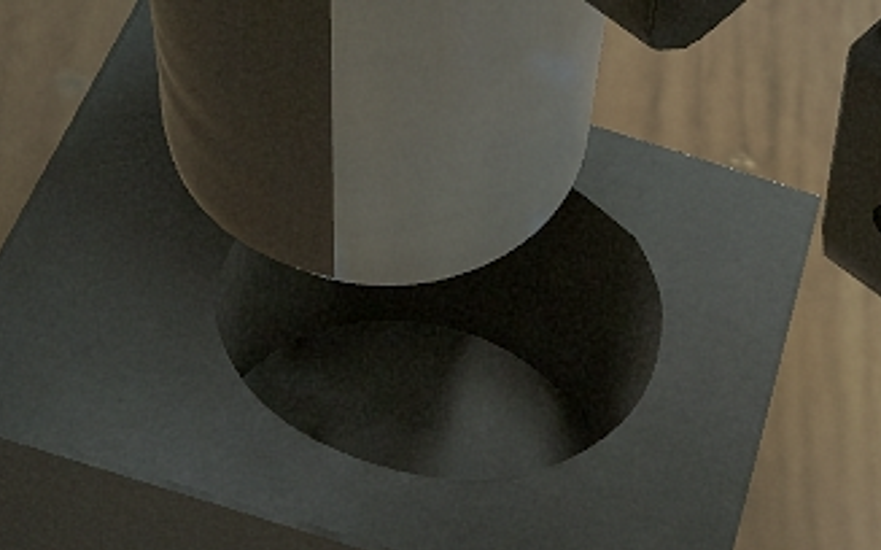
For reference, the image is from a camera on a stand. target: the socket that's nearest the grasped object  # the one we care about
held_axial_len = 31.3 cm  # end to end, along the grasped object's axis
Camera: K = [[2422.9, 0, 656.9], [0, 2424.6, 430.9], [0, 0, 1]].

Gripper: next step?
Tilt the grasped object's back end 5 deg right and 11 deg to the far side, pivoting on its leading end. Move the grasped object 10.8 mm right and 18.7 mm to the near side. Then guide it straight in.

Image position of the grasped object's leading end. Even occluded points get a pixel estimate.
[379, 114]

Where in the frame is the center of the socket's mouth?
[444, 301]

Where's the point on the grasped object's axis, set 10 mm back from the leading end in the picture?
[380, 61]

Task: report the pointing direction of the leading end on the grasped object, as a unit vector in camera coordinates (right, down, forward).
[-0.11, 0.45, 0.89]

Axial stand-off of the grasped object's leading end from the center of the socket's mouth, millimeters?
7.0 mm

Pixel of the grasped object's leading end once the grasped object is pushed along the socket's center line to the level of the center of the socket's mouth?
[371, 158]
